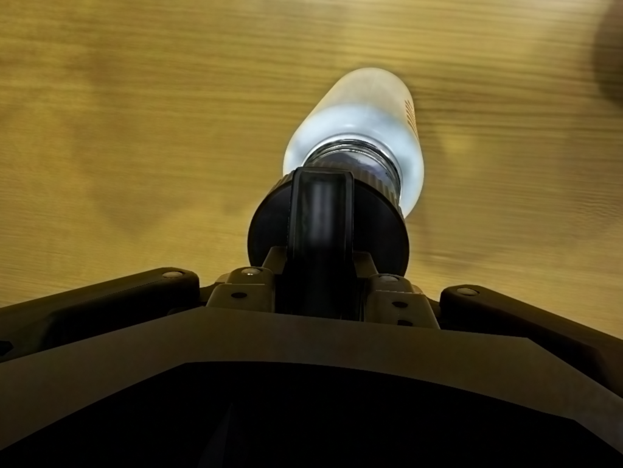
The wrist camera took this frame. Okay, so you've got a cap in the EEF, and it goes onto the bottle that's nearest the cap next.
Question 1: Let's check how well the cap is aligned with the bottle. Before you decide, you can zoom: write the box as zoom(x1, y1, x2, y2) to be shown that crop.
zoom(140, 40, 510, 410)
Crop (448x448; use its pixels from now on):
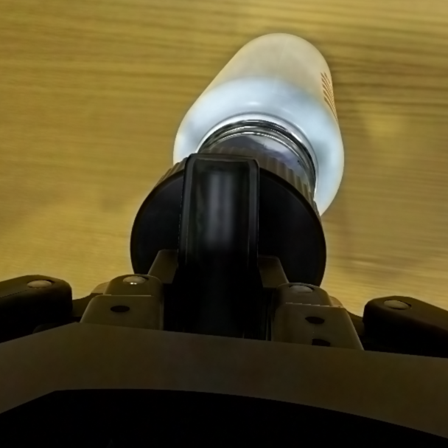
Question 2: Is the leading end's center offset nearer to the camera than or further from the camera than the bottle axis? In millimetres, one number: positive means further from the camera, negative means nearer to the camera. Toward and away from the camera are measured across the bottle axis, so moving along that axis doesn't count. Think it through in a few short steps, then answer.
Leading end at (230, 233), bottle at (249, 192)
Gap along the axis ≈ 50.4 mm
Pushed straight on, it lands at (245, 185)
Its miss has a component of 5.4 px nearer to the camera
Scale that way ≈ 1.98 px/mm
Offset = 5.4 / 1.98 = 2.7 mm
So: -2.7
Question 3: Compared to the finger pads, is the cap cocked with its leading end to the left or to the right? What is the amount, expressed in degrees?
right, 4°
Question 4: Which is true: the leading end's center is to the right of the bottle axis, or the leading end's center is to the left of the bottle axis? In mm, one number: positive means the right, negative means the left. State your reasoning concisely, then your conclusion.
Leading end at (230, 233), bottle at (249, 192)
Gap along the axis ≈ 50.4 mm
Pushed straight on, it lands at (245, 185)
Its miss has a component of 5.4 px to the left
Scale that way ≈ 2.14 px/mm
Offset = 5.4 / 2.14 = 2.5 mm
So: -2.5
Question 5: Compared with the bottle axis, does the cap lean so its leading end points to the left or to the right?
left
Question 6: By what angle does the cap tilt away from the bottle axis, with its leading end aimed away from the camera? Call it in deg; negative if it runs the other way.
5
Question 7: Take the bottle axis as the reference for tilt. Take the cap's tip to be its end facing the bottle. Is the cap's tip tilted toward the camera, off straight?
No.
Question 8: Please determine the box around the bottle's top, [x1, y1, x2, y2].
[188, 131, 312, 247]
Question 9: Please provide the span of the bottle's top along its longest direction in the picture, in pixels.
125 px
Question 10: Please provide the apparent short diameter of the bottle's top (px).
115 px
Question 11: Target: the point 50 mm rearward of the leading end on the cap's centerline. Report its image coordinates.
(218, 297)
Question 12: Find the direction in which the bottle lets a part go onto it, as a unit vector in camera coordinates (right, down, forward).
[0.18, -0.45, 0.88]
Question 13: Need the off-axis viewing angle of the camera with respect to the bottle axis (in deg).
23°
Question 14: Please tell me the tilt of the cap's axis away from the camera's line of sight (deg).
23°
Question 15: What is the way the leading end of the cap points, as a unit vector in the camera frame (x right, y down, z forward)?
[0.11, -0.38, 0.92]
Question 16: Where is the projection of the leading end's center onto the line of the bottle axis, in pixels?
(235, 241)
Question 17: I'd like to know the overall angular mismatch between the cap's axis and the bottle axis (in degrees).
6°
